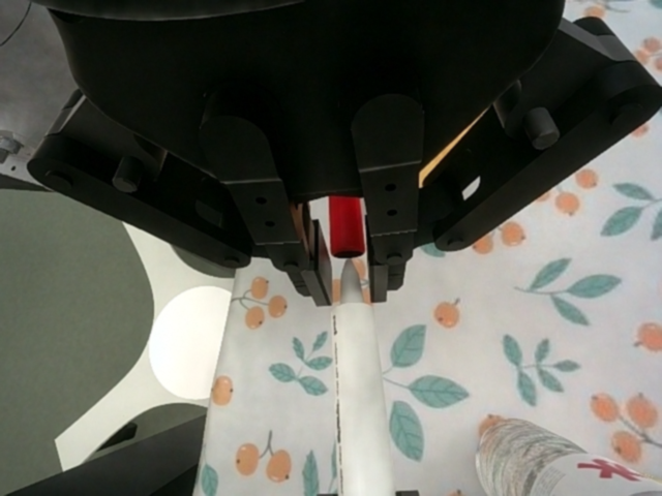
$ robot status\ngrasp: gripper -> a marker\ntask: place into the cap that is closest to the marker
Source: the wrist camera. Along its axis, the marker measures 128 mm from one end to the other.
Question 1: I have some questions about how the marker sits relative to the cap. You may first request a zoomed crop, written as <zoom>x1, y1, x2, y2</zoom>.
<zoom>300, 220, 410, 330</zoom>
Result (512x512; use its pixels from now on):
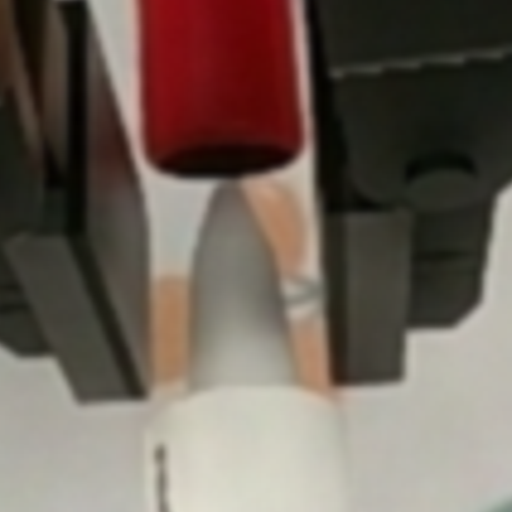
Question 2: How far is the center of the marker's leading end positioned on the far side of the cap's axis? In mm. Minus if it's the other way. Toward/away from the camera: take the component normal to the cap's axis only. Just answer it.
0
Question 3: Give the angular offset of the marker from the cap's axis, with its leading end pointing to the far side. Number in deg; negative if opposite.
21
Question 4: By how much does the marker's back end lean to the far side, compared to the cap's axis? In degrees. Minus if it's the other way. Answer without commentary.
-21
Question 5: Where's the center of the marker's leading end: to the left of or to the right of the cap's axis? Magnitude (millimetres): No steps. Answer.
0 mm
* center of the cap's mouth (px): [225, 161]
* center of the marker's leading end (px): [228, 189]
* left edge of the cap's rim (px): [155, 166]
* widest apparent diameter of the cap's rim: 138 px
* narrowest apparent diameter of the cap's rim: 36 px
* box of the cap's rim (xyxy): [156, 142, 293, 179]
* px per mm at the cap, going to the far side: 2.6
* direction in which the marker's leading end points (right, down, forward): [-0.03, -0.79, 0.61]
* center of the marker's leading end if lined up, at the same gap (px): [227, 191]
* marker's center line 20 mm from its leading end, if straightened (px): [242, 394]
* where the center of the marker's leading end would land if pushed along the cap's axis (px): [225, 160]
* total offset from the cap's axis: 0 mm
